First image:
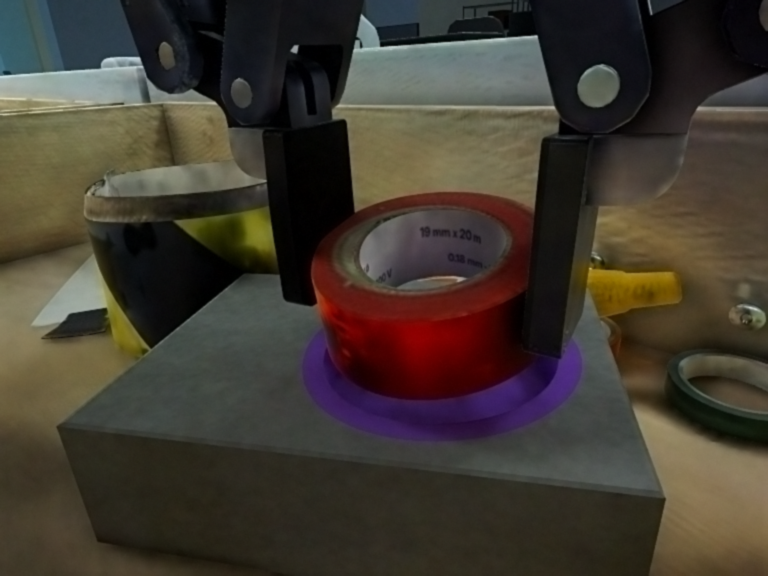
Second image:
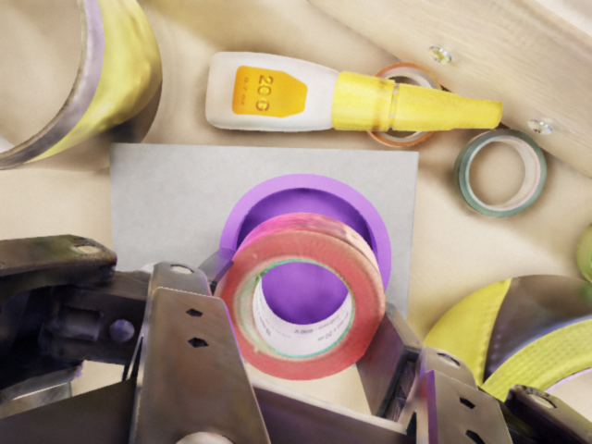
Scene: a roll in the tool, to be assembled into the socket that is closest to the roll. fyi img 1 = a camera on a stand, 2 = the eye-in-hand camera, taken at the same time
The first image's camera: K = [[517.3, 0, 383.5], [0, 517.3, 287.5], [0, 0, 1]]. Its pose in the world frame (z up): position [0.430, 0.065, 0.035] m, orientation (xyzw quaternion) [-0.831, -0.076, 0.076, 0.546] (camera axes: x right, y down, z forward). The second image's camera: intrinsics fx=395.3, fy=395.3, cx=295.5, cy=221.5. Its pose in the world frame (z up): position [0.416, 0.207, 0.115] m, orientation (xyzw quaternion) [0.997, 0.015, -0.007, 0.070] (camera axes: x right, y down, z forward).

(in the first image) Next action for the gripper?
Tilt the roll's tail end 5° to the right and 11° further from the camera, pivoting on its leading end. Move the roll 4.2 mm further from the camera. Then guide it straight in.
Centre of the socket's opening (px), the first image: (435,348)
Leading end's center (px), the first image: (436,315)
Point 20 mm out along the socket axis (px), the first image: (435,269)
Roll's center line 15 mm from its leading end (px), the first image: (429,257)
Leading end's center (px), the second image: (303,284)
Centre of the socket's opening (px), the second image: (302,264)
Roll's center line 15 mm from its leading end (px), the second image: (300,307)
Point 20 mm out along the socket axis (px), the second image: (302,280)
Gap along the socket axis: 10.7 mm
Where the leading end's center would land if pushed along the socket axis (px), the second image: (303,276)
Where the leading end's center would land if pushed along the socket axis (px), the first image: (436,357)
